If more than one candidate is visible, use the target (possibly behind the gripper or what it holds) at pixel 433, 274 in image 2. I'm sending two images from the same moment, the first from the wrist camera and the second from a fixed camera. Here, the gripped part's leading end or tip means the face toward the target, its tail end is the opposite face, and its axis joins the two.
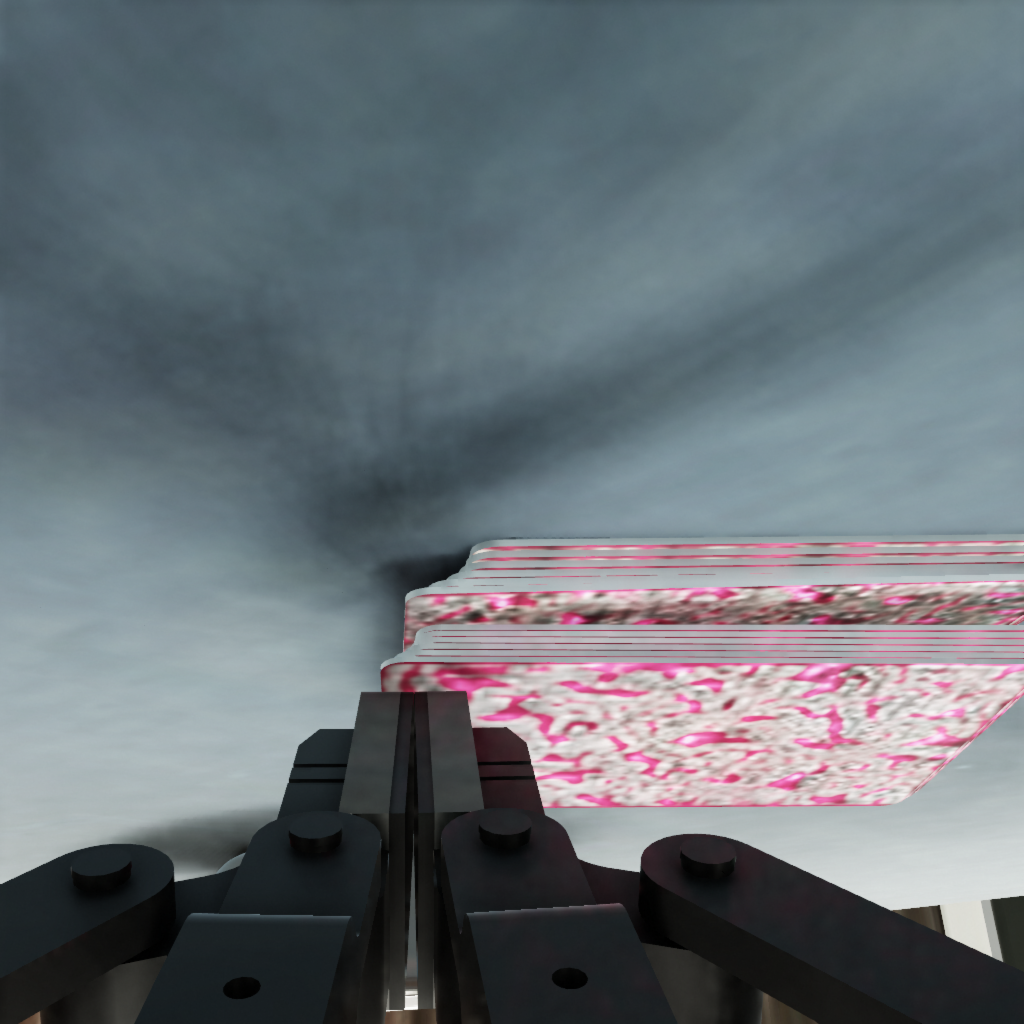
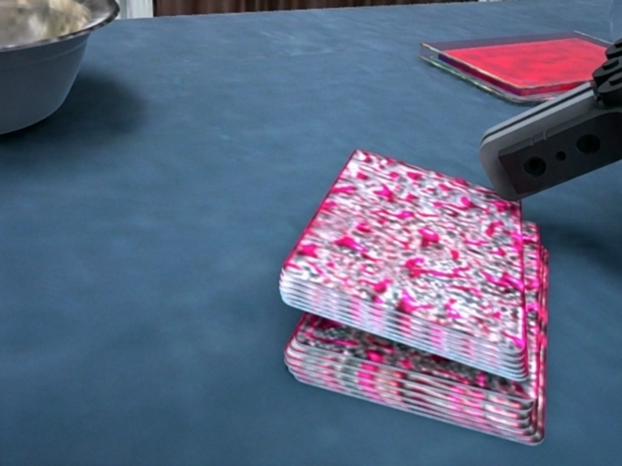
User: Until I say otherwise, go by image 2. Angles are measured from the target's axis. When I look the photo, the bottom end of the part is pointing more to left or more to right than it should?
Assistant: left
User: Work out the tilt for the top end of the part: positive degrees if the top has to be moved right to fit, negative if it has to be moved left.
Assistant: -8°
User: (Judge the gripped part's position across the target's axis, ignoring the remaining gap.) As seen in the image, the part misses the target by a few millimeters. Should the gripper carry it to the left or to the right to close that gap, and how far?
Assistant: To the right, 5 mm
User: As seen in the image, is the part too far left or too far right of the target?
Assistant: Too far left
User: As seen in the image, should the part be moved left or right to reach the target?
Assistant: Right
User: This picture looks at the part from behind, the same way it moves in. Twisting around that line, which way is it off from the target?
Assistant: Counterclockwise.
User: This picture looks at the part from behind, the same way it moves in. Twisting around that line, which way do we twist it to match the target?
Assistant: Clockwise.
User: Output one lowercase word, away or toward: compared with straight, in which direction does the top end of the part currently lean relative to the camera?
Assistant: away
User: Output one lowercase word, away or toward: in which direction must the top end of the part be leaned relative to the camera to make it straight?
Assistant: toward
